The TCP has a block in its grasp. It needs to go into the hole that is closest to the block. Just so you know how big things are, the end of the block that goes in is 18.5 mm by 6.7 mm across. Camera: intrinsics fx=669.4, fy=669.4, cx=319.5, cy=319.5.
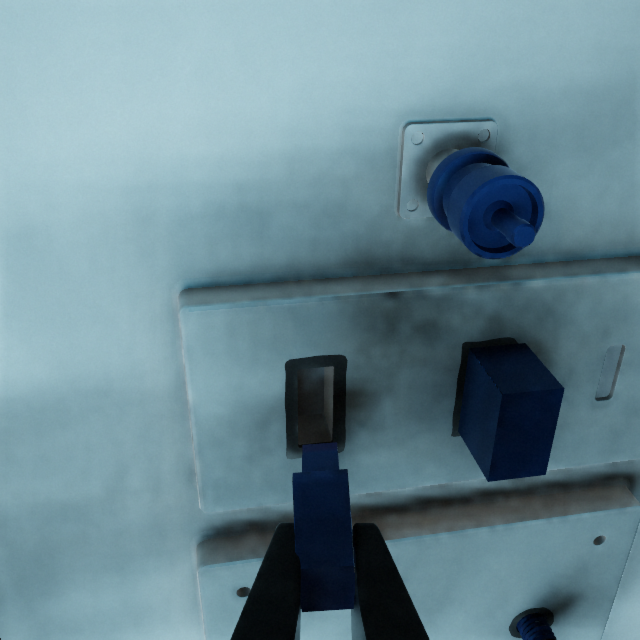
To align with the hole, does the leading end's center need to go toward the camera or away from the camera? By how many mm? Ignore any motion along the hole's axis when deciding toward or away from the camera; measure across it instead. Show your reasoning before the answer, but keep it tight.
Leading end at [323, 481], hole at [316, 408]
Gap along the axis ≈ 10.2 mm
Pushed straight in, it lands at [314, 448]
Its miss has a component of 37.9 px away from the camera
Scale that way ≈ 3.84 px/mm
Offset = 37.9 / 3.84 = 9.9 mm
Final answer: Toward, 9.9 mm
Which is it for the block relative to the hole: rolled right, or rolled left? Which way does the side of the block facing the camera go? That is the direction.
Left
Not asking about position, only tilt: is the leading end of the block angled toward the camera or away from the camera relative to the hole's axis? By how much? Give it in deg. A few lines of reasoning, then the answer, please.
If it were straight, the block would be seen about 44° from end-on
It's seen about 40° from end-on
Its tail end leans 44 - 40 = 4° toward the camera, so its leading end points away from the camera
Final answer: Away, 4 degrees
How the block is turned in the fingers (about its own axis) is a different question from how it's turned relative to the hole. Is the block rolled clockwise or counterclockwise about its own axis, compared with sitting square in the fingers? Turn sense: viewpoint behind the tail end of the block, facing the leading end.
Counterclockwise
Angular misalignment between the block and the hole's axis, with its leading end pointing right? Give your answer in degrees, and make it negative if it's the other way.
9
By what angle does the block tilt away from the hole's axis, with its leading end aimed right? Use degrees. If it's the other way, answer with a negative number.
9
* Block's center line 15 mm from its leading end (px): [325, 538]
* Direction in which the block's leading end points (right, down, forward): [-0.02, -0.45, 0.89]
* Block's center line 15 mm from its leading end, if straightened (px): [339, 540]
